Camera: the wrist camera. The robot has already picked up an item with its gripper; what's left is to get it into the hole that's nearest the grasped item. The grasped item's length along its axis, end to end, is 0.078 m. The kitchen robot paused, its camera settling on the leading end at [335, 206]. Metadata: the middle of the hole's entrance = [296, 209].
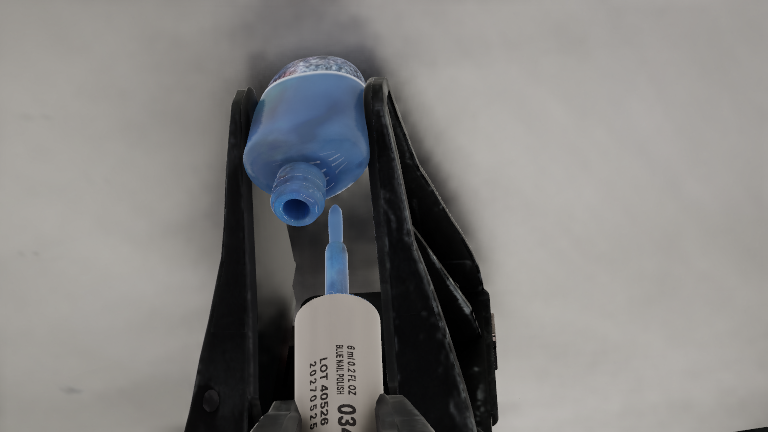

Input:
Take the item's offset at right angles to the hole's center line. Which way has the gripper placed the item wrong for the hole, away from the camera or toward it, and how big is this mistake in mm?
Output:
Toward the camera, 4.3 mm.

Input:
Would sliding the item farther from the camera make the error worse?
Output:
No

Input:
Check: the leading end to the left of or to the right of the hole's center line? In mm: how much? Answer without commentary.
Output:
Right, 8.7 mm

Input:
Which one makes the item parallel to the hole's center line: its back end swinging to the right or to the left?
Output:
Left

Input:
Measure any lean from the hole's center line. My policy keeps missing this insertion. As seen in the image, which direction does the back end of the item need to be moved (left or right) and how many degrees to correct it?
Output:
Left, 5.3 degrees

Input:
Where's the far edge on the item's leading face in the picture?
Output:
[334, 211]

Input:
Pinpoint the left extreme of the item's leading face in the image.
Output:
[329, 206]

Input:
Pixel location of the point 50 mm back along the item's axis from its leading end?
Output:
[338, 388]

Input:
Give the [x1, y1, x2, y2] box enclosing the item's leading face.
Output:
[329, 202, 341, 211]

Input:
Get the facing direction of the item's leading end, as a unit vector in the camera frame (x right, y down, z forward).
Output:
[-0.06, -0.67, 0.74]

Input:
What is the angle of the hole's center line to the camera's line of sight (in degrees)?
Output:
41.8 degrees

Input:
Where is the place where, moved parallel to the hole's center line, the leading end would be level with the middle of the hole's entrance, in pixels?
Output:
[335, 201]

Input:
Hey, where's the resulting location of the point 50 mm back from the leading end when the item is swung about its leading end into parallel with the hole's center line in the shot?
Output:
[313, 387]

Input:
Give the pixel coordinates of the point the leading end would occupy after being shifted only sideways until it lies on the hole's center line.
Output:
[295, 215]
